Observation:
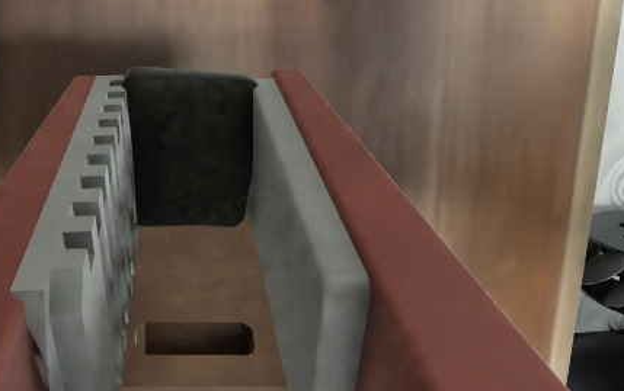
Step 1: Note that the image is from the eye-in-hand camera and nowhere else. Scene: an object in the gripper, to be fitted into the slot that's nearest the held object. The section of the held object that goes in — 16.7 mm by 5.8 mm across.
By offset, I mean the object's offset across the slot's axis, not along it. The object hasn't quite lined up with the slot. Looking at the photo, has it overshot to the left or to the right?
It has overshot to the left.
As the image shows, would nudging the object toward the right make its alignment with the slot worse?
No
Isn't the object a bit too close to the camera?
No
